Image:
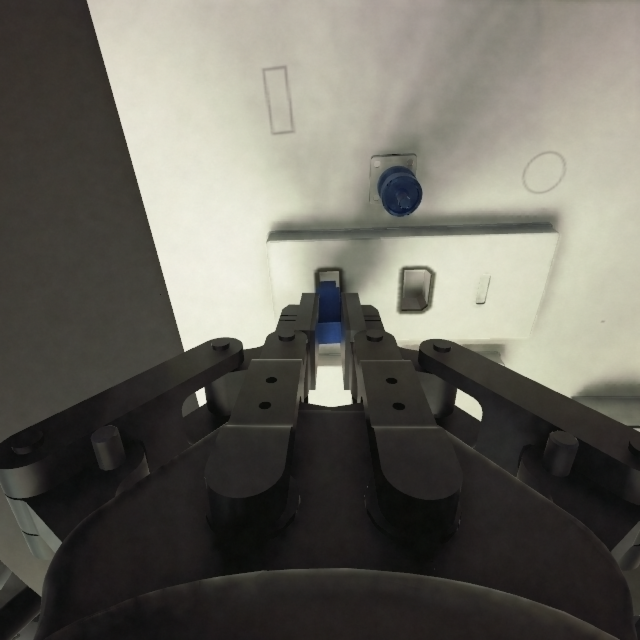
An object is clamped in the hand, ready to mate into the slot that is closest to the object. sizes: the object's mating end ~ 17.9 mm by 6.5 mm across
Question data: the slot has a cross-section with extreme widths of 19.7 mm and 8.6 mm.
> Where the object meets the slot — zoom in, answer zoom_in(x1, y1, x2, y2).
zoom_in(280, 260, 390, 370)
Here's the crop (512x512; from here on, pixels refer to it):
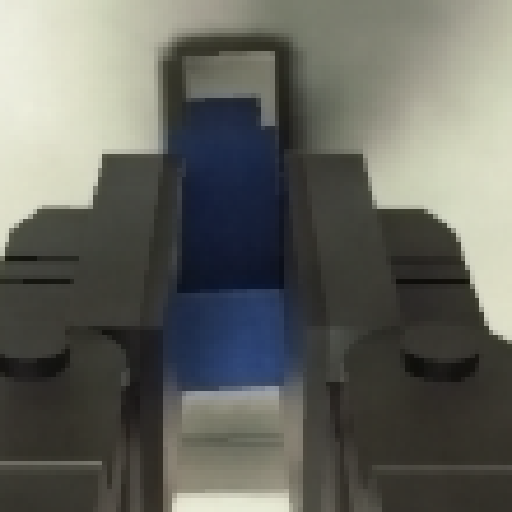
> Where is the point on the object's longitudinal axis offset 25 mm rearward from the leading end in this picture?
[230, 333]
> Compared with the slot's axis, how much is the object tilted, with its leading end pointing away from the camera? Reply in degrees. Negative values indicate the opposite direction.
1
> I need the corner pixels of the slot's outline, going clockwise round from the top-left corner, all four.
[183, 56], [279, 55], [279, 241], [189, 242]
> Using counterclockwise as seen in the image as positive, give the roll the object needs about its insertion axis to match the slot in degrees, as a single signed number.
-4
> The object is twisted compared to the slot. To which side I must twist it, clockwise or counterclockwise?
Clockwise
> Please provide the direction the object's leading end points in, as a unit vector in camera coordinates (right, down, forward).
[0.03, -0.53, 0.85]
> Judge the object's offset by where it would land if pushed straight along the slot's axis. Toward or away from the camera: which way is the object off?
Away from the camera
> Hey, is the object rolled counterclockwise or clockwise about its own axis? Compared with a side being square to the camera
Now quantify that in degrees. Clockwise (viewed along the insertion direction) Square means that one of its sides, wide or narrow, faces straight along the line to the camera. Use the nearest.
counterclockwise, 5 deg
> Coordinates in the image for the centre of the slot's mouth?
[233, 152]
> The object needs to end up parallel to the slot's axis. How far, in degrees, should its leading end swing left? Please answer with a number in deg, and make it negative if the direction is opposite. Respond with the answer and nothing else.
0
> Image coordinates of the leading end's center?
[231, 183]
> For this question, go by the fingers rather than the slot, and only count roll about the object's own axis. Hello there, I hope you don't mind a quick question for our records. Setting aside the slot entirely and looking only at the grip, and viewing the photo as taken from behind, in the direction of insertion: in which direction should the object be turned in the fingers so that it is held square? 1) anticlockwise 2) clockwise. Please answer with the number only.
2
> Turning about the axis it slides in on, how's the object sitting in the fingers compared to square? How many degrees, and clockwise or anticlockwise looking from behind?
5 degrees anticlockwise
